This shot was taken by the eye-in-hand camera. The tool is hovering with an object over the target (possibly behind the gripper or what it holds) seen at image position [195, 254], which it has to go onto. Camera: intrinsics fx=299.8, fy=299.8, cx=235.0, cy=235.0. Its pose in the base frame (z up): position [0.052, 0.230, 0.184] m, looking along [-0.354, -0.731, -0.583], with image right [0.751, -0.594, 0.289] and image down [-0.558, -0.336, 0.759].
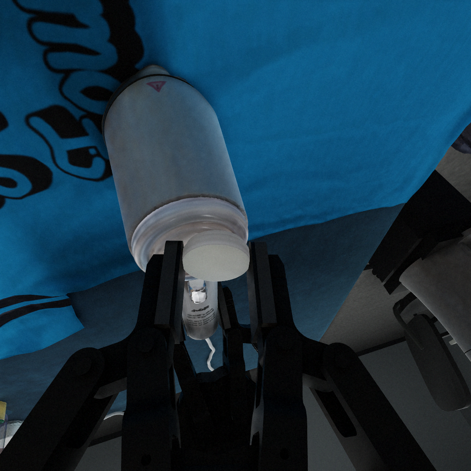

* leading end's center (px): (216, 249)
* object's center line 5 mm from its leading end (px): (216, 258)
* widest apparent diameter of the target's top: 85 px
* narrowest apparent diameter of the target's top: 48 px
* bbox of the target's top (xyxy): [153, 226, 235, 278]
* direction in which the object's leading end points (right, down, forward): [-0.04, -0.79, 0.62]
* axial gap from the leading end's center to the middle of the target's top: 4.6 mm
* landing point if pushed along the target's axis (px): (213, 241)
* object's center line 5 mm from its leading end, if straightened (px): (219, 258)
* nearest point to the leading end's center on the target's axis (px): (197, 262)
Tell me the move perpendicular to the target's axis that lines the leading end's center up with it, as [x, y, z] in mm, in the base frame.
[-11.7, 0.1, 0.0]
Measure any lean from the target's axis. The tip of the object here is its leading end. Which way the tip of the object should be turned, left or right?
It should be turned to the left.
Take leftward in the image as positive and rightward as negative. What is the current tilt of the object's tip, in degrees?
-15°
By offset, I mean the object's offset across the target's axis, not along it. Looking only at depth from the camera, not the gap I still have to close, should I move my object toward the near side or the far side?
Toward the far side.
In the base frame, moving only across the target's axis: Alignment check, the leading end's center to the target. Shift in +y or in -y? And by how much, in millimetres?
+y, 0.1 mm
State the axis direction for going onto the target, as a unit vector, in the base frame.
[0.00, 0.00, -1.00]
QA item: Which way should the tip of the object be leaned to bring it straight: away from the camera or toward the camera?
The tip should be leaned 2° toward the camera.
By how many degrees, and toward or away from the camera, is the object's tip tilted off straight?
2 degrees, away from the camera.
